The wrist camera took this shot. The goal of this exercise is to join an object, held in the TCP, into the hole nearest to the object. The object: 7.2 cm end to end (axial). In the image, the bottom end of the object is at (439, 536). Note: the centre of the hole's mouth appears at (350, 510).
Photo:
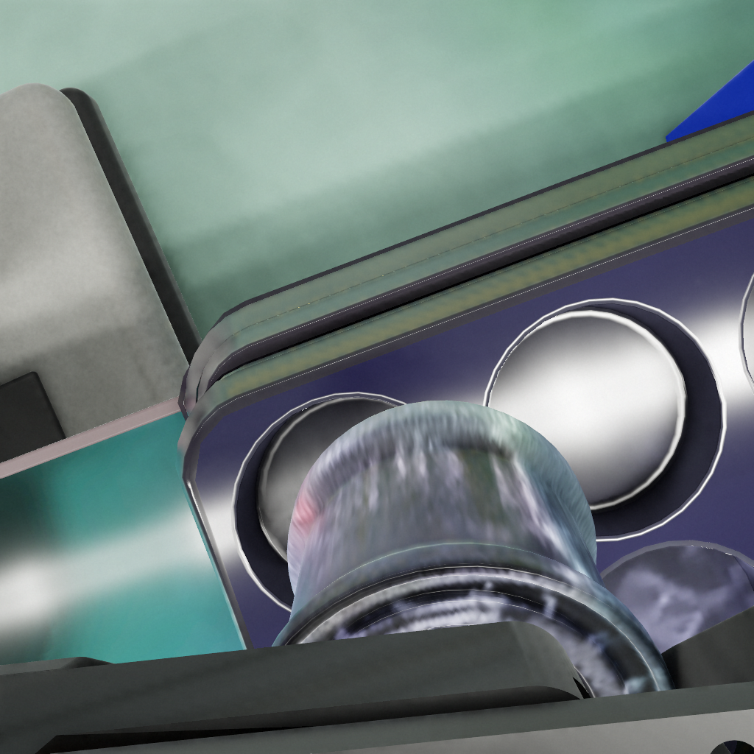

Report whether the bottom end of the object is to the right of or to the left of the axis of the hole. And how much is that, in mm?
Right, 26.4 mm
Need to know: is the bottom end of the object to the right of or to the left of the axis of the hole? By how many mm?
Right, 26.4 mm
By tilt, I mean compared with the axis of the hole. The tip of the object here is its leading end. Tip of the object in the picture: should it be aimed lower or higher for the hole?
lower
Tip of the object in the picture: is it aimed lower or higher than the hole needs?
higher
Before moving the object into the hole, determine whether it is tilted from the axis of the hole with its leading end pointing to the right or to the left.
Left
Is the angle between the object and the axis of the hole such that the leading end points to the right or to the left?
Left
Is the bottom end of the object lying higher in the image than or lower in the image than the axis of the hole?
Higher
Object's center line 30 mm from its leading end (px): (447, 608)
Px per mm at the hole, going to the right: 3.1
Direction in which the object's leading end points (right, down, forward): [0.01, -0.33, 0.94]
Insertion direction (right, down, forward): [0.04, -0.05, 1.00]
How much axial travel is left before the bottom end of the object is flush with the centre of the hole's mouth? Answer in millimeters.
Hard to tell from nearly end-on: roughly 58 to 89 mm. A look from the side would settle it.
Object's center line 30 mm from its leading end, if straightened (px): (442, 569)
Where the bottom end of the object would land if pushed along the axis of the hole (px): (433, 486)
